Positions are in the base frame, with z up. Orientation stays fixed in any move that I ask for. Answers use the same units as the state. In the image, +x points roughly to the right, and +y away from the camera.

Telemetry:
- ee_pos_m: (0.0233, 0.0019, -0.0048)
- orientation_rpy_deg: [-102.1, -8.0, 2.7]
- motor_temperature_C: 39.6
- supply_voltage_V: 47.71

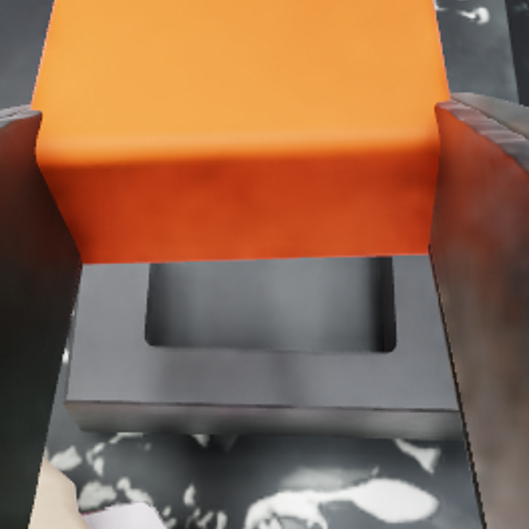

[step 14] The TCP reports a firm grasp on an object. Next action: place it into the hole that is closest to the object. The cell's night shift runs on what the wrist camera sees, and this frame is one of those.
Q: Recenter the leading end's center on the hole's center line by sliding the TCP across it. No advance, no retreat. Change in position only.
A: (0.0056, 0.0073, 0.0000)
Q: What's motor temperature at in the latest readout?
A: 39.6 C
